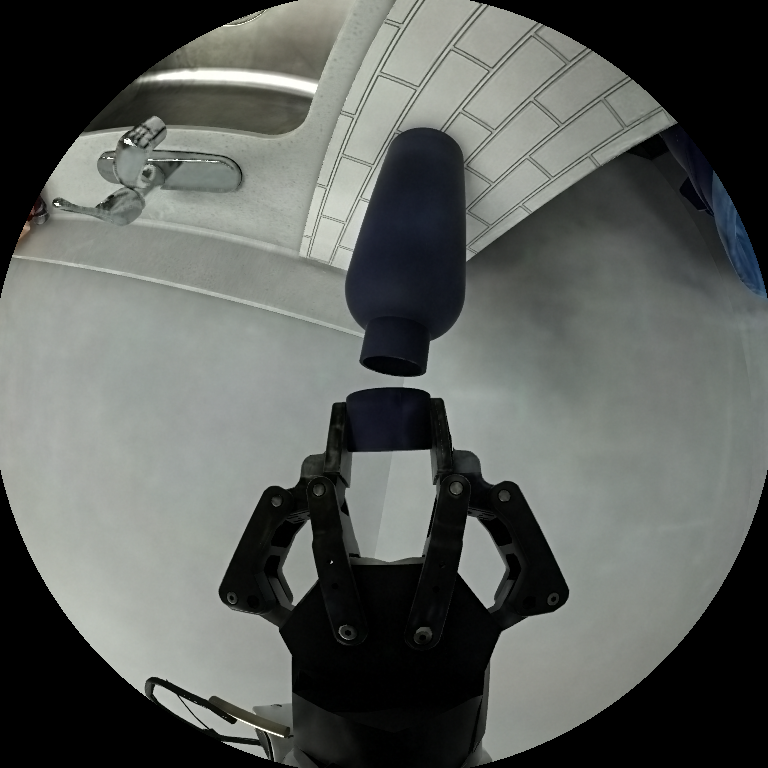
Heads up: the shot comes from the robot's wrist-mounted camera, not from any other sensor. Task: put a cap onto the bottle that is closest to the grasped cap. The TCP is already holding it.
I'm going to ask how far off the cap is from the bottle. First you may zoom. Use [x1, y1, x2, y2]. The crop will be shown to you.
[320, 340, 470, 490]
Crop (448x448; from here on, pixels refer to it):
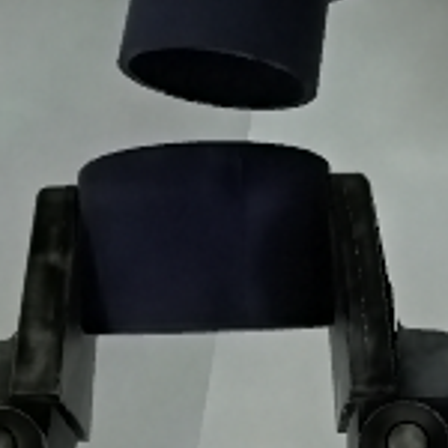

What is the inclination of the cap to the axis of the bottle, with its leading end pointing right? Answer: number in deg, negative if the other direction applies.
-11

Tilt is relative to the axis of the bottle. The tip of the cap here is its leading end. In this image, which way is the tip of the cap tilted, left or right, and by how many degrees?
Left, 11 degrees

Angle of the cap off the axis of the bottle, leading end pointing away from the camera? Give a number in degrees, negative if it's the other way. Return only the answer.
+2

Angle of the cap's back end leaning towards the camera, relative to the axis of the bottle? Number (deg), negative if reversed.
+2

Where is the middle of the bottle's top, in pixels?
(216, 80)

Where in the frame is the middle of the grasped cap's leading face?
(203, 169)

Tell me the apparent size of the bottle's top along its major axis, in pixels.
202 px

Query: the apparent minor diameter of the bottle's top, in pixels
58 px

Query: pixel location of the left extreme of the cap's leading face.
(78, 172)

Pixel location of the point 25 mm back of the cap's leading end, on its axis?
(208, 318)

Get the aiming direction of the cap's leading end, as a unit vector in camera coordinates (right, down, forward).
[-0.03, -0.97, 0.26]

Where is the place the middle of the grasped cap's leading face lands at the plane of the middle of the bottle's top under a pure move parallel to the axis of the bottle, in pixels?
(219, 72)

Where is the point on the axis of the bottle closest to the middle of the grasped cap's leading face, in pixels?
(201, 174)

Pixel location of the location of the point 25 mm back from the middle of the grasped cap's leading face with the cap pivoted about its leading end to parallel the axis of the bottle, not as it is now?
(179, 316)
